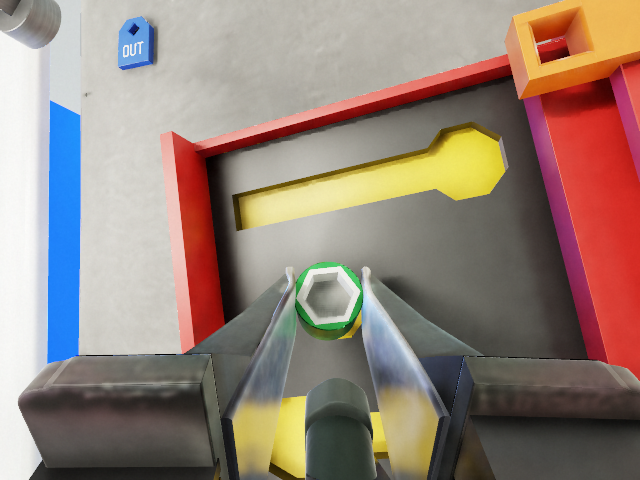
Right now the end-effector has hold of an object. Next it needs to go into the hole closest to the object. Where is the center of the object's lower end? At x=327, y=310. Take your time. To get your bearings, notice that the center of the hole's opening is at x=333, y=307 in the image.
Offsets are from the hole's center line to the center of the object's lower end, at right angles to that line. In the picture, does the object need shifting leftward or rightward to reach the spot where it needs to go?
It needs shifting rightward.
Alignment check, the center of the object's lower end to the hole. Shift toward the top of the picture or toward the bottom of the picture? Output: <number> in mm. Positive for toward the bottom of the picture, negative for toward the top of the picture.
-0.5
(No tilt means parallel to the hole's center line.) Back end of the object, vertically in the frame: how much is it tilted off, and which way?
16°, up
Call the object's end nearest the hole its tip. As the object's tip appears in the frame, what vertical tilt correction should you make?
Tip tilted up
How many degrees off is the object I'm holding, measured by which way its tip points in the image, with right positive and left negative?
-15°
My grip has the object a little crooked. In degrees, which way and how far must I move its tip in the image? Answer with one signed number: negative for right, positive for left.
-15°
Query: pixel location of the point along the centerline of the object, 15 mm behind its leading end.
x=327, y=301
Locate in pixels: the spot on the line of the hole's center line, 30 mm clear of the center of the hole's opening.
x=312, y=314
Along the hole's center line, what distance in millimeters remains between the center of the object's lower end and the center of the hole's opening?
Hard to tell from nearly end-on: about 2 to 18 mm. A look from the side would settle it.
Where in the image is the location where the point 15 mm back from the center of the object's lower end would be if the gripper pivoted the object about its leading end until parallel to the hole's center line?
x=316, y=313
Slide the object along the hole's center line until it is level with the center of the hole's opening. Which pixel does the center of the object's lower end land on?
x=332, y=308
